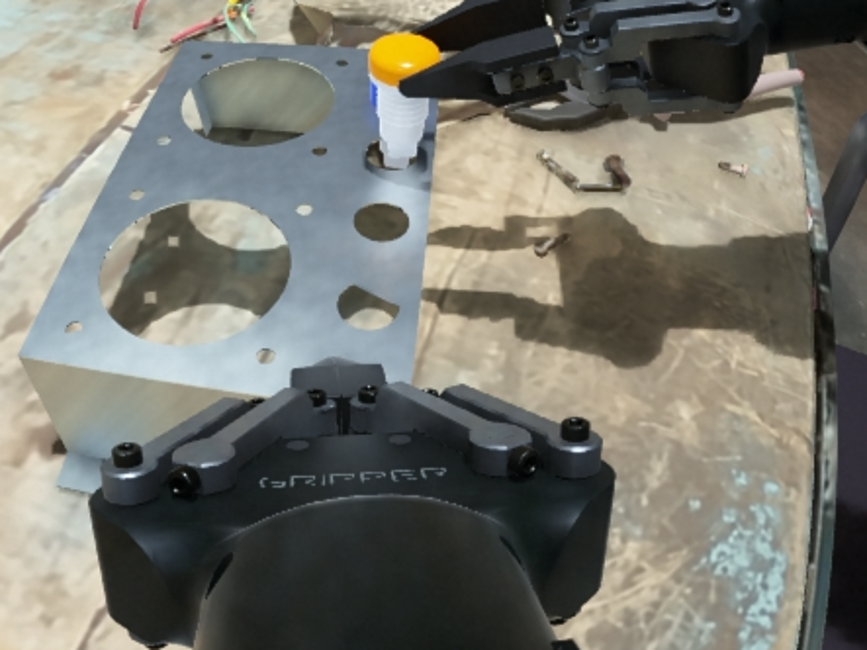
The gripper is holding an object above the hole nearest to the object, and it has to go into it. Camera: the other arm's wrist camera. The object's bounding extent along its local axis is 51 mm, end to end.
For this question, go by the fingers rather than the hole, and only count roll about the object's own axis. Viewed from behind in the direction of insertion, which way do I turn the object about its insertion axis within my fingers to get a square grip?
Clockwise
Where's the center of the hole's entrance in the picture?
(391, 153)
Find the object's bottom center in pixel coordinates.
(400, 148)
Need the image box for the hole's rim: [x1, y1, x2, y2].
[366, 137, 417, 170]
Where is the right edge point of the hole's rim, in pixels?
(417, 154)
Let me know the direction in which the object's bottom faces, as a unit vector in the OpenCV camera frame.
[0.08, 0.65, 0.75]
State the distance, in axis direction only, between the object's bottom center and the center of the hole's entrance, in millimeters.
2.9
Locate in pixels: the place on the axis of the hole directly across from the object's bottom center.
(392, 148)
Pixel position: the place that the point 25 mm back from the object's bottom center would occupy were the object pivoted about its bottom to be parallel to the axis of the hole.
(402, 99)
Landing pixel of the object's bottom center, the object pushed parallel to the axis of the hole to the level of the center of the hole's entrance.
(400, 154)
